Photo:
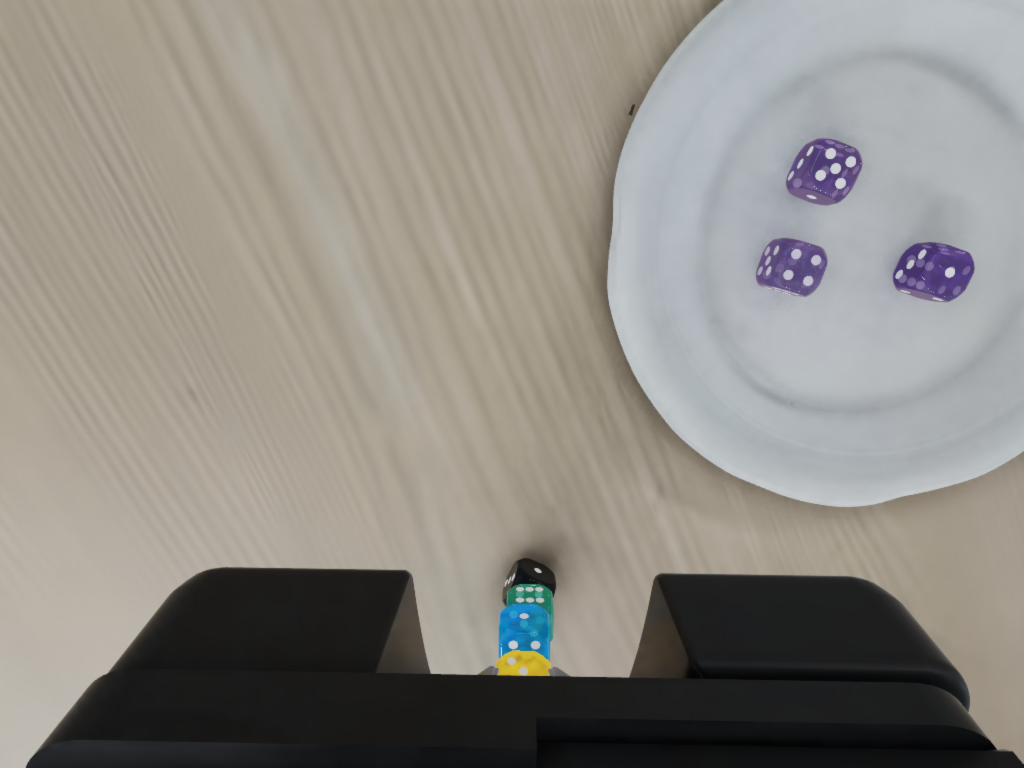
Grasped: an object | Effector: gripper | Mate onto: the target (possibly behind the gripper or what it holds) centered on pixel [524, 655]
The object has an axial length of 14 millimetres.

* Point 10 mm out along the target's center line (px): [525, 681]
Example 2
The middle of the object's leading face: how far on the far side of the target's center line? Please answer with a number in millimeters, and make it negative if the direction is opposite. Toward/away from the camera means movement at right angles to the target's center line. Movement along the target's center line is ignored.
2
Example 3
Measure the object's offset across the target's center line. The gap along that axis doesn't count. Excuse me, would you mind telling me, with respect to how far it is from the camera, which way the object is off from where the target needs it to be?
Too far from the camera
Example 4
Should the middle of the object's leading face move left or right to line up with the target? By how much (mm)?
0 mm
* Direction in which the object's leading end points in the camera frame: [0.02, -0.40, 0.91]
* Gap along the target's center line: 3 mm
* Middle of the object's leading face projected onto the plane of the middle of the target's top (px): [522, 660]
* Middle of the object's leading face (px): [523, 667]
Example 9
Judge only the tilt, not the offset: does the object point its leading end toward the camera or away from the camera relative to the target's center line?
Toward
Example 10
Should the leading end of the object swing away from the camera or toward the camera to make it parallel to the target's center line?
Away
